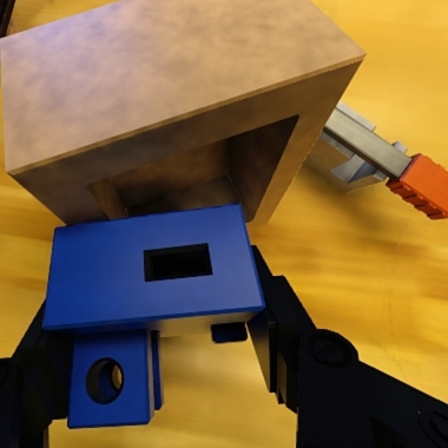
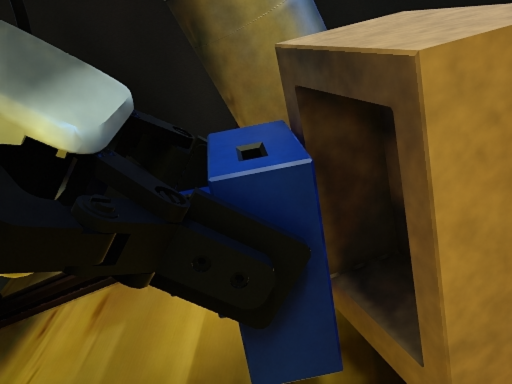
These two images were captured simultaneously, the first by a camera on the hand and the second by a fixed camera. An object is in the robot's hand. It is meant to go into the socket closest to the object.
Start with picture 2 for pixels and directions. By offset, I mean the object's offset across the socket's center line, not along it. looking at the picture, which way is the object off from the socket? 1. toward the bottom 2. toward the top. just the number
1

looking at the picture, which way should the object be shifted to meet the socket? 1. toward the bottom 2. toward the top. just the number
2

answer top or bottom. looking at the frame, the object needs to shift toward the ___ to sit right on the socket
top

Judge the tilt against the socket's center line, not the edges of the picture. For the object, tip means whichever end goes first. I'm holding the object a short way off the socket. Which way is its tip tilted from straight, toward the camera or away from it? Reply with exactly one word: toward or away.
toward

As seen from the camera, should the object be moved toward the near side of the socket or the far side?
near

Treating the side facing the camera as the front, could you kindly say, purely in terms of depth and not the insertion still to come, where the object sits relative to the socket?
Behind it

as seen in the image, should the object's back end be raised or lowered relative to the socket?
it should be lowered.
